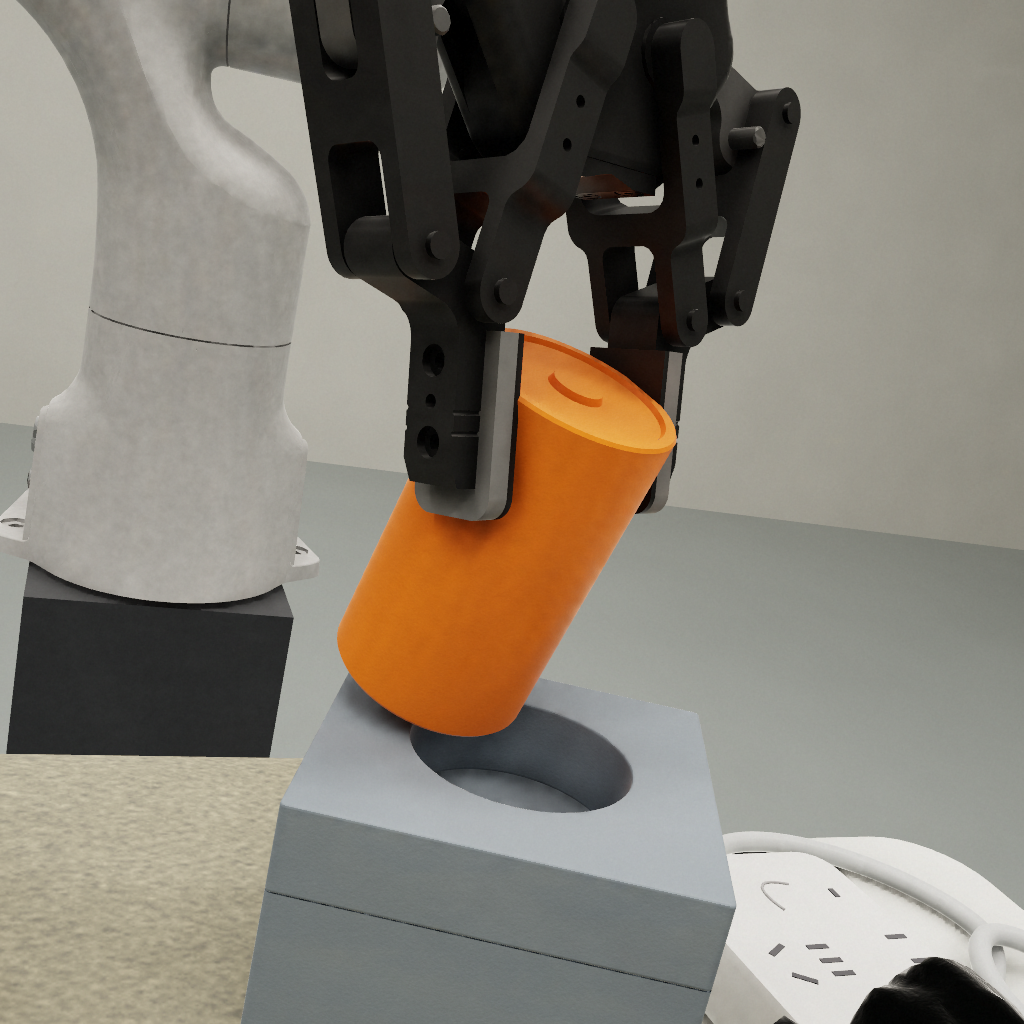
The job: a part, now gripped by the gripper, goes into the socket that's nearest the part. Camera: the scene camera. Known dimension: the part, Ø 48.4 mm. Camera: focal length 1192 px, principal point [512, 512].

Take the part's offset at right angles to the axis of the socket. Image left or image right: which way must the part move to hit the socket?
Image right
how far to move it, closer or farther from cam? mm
closer, 16.2 mm
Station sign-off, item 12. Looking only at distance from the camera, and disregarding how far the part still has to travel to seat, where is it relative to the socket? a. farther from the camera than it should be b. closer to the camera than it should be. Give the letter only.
a
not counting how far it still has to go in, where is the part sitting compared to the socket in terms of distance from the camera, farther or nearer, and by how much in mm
farther, 16.2 mm
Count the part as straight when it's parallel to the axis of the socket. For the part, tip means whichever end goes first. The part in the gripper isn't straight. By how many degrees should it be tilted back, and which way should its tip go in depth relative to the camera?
11°, tip toward the camera
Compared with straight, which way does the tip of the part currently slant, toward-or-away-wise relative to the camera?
Away from the camera
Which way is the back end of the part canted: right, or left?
It's canted right.
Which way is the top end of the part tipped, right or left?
It's tipped right.
